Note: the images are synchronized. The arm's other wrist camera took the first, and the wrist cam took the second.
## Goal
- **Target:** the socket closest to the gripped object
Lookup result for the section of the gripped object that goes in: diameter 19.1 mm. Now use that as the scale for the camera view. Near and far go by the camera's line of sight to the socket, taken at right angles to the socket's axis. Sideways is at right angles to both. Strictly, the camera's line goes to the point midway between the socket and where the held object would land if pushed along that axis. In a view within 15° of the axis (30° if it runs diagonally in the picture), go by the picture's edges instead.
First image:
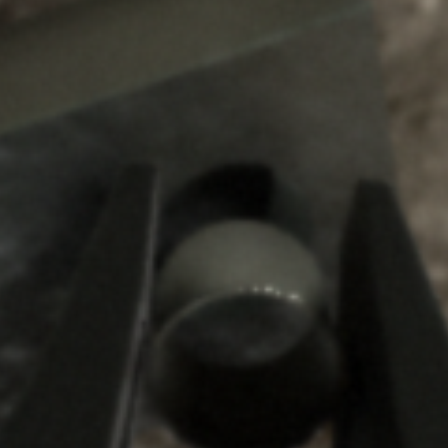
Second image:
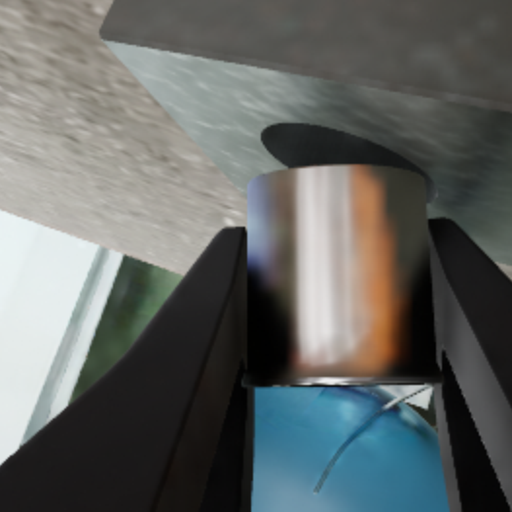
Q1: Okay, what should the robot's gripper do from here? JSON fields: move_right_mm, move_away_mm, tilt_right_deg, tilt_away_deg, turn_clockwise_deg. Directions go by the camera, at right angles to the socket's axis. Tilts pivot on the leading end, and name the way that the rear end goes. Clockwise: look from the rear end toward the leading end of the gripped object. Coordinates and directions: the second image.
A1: {"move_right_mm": 0.6, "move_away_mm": 4.8, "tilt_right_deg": -21, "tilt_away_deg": -5, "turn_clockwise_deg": 0}
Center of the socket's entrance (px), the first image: (230, 245)
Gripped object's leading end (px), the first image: (239, 296)
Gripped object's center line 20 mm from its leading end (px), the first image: (245, 376)
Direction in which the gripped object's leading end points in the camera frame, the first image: [0.04, -0.17, 0.98]
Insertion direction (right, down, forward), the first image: [-0.30, -0.29, 0.91]
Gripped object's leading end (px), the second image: (335, 183)
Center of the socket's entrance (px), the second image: (347, 166)
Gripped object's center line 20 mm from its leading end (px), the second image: (342, 381)
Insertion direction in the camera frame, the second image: [0.33, -0.85, 0.41]
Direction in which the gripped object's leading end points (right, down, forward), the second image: [-0.02, -0.94, 0.35]
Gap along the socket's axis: 3.8 mm
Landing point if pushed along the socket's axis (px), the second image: (346, 151)
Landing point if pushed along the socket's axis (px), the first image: (228, 280)
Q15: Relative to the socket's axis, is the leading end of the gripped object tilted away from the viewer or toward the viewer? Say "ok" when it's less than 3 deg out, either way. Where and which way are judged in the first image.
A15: Away
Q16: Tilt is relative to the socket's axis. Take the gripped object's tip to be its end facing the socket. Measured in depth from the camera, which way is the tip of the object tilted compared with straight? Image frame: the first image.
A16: Away from the camera
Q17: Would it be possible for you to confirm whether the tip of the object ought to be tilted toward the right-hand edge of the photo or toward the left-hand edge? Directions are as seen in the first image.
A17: It ought to be tilted toward the left-hand edge.
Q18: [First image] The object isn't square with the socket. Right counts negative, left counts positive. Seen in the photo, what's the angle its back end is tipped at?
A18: 12°
